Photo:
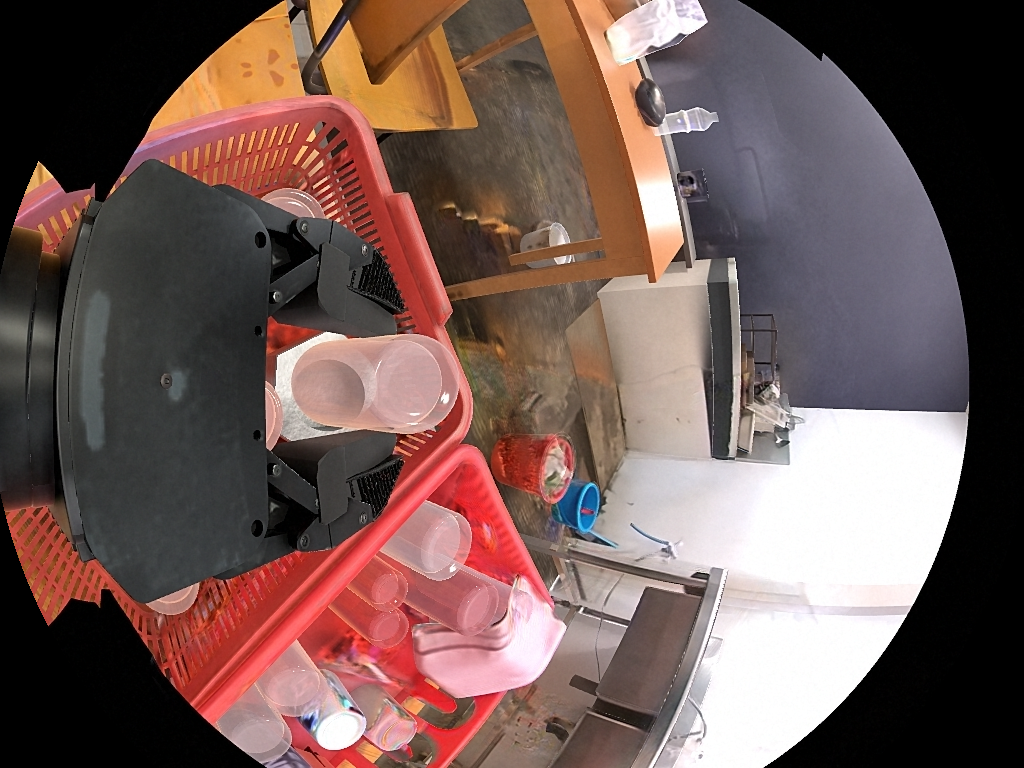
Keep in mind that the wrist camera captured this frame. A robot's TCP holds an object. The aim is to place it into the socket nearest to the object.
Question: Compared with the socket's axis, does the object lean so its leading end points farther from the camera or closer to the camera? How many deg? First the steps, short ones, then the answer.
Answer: If it were straight, the object would be seen about 26° from end-on
It's seen about 24° from end-on
Its rear end leans 26 - 24 = 2° closer to the camera, so its leading end points farther from the camera
=> Farther, 2°
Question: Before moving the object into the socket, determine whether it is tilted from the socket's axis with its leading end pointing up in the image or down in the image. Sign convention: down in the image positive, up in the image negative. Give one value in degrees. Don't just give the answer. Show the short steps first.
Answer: Leading end at [336, 383]
50 mm back along its center line: [373, 384]
If it were straight, that would be at [375, 385]
The difference has a component of 0.6 px up in the image
At about 1.81 px/mm, that's 0.6 / 1.81 = 0.3 mm
Its rear end leans asin(0.3 / 50) = 0° that way
=> 0
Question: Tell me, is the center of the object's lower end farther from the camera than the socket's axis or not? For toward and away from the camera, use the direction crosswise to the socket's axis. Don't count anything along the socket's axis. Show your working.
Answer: Leading end at [336, 383], socket at [329, 395]
Gap along the axis ≈ 52.6 mm
Pushed straight in, it lands at [308, 381]
Its miss has a component of 22.2 px closer to the camera
Scale that way ≈ 1.1 px/mm
Offset = 22.2 / 1.1 = 20.2 mm
=> No
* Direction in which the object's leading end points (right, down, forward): [-0.79, -0.02, 0.62]
